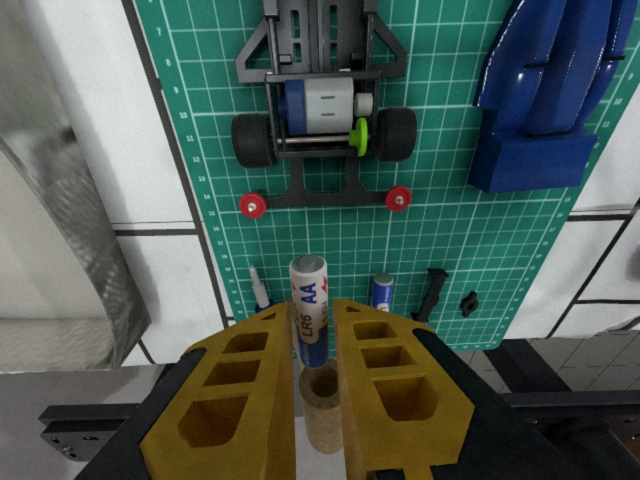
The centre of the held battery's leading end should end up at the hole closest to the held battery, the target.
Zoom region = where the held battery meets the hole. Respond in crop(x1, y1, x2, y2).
crop(240, 260, 420, 440)
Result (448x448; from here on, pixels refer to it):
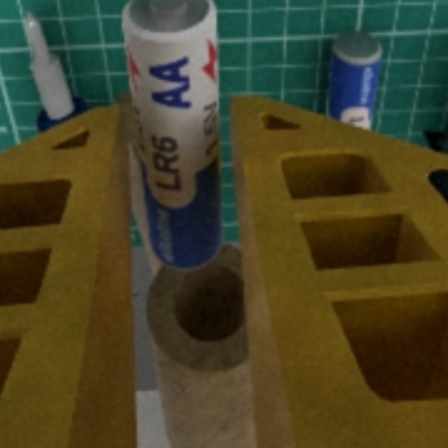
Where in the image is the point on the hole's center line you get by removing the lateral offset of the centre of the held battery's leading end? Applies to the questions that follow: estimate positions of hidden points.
[205, 227]
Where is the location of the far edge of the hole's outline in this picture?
[207, 264]
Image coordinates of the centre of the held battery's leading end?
[186, 239]
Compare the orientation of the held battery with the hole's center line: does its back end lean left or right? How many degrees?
1 deg right
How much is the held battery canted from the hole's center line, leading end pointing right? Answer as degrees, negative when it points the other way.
-1
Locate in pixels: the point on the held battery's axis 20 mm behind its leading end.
[180, 160]
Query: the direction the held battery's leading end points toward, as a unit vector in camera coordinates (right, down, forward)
[0.04, 0.87, 0.48]
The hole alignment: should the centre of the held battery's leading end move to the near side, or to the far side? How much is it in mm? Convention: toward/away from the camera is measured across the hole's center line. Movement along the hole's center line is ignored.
2.0 mm to the far side
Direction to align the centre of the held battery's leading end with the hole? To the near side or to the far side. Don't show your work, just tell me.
Far side
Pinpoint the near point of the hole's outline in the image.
[214, 342]
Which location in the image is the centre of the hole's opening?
[210, 301]
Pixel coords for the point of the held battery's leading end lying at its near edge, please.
[188, 275]
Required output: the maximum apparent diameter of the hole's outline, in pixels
78
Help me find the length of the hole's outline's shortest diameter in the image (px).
76
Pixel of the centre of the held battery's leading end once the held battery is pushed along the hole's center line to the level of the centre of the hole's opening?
[193, 313]
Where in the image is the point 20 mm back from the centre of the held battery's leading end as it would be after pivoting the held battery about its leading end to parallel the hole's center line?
[179, 161]
